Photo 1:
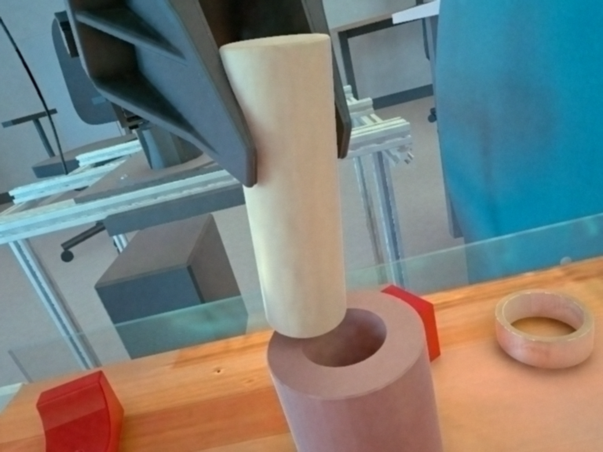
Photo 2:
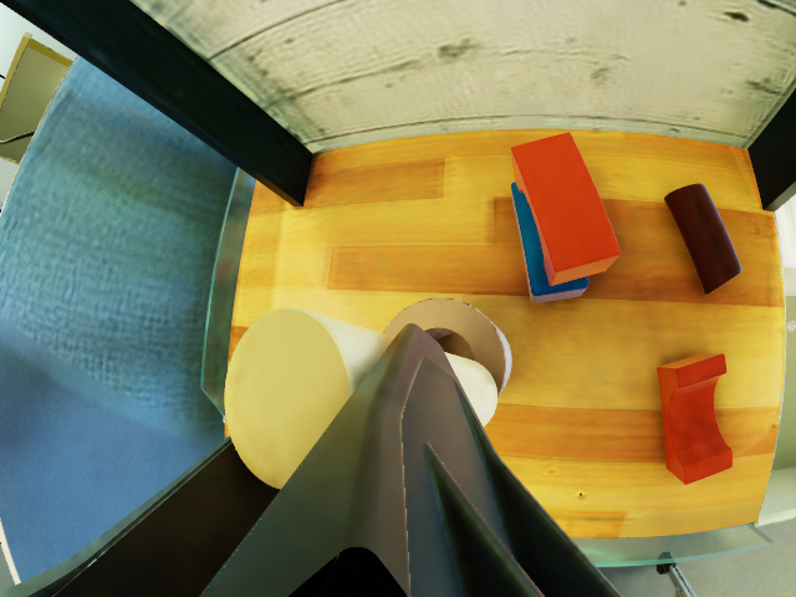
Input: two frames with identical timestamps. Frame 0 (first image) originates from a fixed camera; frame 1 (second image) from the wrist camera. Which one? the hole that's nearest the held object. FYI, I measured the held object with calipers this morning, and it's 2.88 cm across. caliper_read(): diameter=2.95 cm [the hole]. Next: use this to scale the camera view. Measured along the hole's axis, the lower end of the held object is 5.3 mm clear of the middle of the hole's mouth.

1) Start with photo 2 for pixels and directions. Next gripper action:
Tilt the held object's back end 8 deg right and 6 deg down in the image, pivoting on its leading end. Move the held object 0.0099 m left and 0.0118 m up in the image. Then push it straight in.
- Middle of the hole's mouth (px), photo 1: [342, 335]
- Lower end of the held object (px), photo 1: [306, 310]
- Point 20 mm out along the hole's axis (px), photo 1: [330, 285]
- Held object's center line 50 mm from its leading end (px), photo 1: [290, 181]
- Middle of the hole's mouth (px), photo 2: [437, 365]
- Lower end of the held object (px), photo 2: [460, 397]
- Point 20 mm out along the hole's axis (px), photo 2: [423, 366]
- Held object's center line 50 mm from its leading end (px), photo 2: [396, 399]
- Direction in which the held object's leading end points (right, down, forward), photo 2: [0.46, 0.24, 0.85]
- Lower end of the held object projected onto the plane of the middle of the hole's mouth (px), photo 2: [462, 395]
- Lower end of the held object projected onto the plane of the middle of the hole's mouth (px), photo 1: [309, 322]
